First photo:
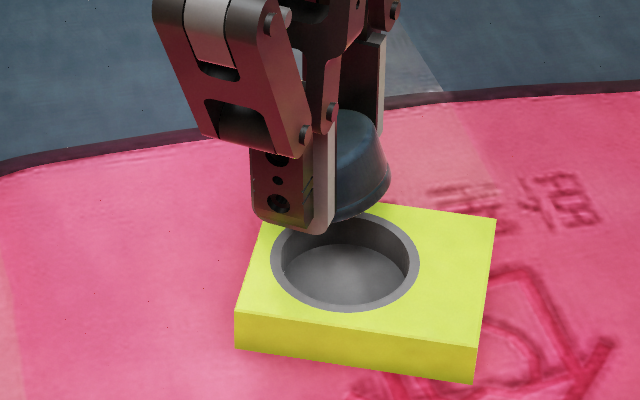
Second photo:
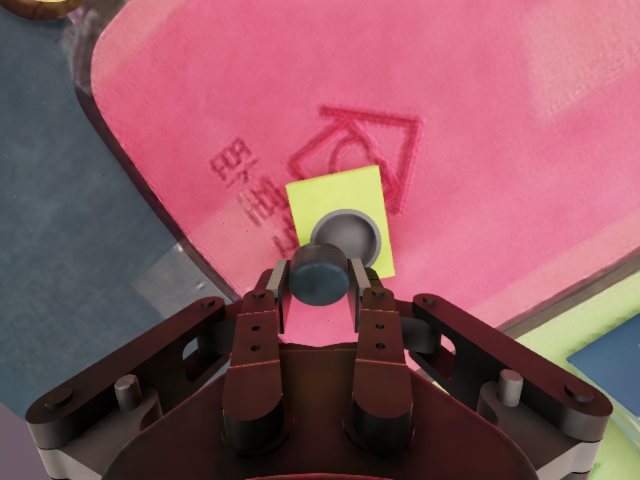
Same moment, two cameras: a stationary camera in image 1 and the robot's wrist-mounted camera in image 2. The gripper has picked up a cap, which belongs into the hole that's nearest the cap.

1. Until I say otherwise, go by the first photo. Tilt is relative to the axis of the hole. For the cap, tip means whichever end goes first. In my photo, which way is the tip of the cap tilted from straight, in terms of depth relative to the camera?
Toward the camera
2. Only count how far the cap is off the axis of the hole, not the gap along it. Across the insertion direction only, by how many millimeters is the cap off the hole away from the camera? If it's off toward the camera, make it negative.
+17 mm
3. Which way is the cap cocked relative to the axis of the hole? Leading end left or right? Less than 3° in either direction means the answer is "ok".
Right
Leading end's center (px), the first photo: (337, 189)
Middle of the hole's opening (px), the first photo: (344, 259)
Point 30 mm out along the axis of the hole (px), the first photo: (349, 176)
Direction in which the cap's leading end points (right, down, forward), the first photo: [0.28, 0.79, 0.55]
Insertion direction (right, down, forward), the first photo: [-0.03, 0.75, 0.66]
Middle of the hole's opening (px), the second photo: (345, 244)
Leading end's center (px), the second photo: (319, 264)
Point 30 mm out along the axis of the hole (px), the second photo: (349, 262)
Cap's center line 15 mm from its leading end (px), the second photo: (319, 283)
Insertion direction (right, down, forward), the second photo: [0.02, -0.28, 0.96]
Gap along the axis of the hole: 10 mm
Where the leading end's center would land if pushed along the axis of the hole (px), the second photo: (319, 258)
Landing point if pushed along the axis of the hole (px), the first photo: (335, 217)
